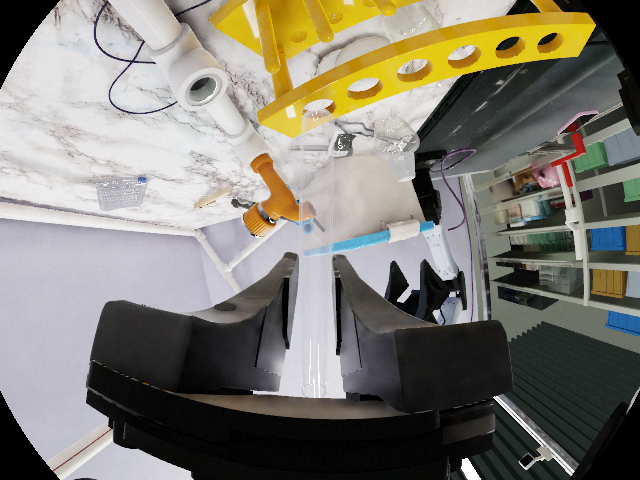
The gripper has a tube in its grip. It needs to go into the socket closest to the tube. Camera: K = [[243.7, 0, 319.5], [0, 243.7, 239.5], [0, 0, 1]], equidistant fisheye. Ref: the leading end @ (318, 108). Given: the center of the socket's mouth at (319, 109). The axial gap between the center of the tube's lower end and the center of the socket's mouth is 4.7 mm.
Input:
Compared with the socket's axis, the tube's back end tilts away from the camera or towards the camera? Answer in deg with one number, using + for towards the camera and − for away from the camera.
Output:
-12
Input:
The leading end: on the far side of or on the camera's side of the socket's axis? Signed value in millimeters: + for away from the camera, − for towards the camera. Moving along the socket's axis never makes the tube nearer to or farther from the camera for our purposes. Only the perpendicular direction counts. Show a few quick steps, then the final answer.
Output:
Leading end at (318, 108), socket at (319, 109)
Gap along the axis ≈ 4.7 mm
Pushed straight in, it lands at (316, 102)
Its miss has a component of 7.7 px towards the camera
Scale that way ≈ 0.85 px/mm
Offset = 7.7 / 0.85 = 9.1 mm
Final answer: -9.1
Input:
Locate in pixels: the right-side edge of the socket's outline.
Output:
(336, 105)
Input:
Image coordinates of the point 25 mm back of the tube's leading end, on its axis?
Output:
(317, 148)
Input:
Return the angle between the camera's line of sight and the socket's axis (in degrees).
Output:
58
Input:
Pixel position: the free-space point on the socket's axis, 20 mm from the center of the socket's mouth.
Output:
(326, 136)
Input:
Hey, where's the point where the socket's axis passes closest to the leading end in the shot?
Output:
(320, 115)
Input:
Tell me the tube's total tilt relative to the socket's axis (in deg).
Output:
19
